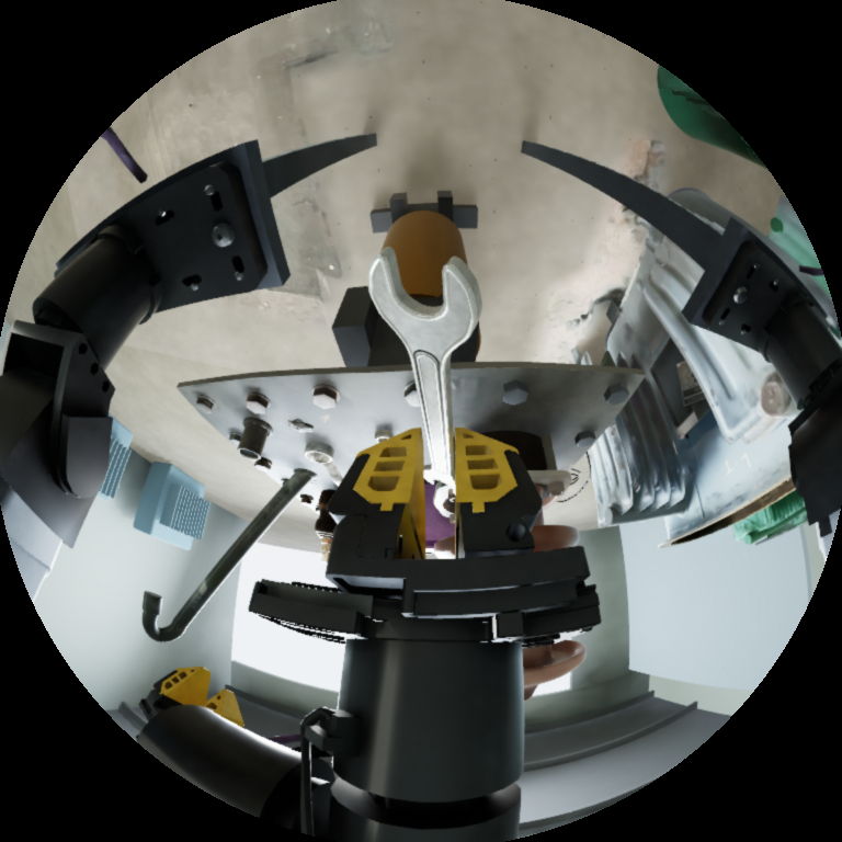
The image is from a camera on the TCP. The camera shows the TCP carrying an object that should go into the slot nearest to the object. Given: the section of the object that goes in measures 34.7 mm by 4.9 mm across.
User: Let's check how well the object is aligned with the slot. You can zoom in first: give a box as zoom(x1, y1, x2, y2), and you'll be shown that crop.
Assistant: zoom(380, 340, 600, 560)
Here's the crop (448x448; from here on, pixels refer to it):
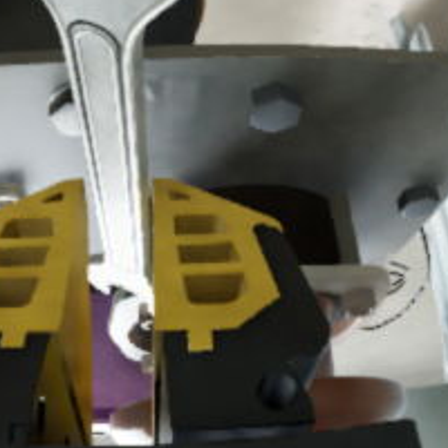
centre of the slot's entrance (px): [119, 413]
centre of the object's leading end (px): [131, 299]
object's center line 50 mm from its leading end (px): [125, 249]
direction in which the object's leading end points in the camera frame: [0.11, 0.49, 0.86]
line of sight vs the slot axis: 9.6°
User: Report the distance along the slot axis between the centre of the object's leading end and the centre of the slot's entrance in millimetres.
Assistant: Can't tell exactly when looking along the axis: probably 122 to 159 mm. A look from the side would help.
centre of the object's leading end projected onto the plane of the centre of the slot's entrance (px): [132, 381]
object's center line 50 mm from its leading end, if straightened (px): [130, 239]
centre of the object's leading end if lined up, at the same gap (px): [111, 348]
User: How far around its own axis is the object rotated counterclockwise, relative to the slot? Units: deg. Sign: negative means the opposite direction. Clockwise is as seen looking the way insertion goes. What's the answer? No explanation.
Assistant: -26.6
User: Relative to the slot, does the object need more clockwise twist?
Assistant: No.
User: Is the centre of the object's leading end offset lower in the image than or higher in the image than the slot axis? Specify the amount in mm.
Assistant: higher, 18.9 mm
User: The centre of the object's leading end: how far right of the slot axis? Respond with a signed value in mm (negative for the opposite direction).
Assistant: 7.8
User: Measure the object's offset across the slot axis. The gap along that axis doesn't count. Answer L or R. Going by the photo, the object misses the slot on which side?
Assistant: R
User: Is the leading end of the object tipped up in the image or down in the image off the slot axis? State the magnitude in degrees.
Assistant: up, 3.5°
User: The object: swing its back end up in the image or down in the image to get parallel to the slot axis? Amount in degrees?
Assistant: up, 3.5°
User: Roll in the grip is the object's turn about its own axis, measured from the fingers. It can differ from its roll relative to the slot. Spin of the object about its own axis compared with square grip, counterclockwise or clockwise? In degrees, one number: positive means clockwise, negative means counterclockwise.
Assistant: 27.1
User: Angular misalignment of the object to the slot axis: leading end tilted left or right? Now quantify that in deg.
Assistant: right, 1.6°
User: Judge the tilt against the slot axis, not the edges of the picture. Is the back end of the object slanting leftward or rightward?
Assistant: It slants leftward.
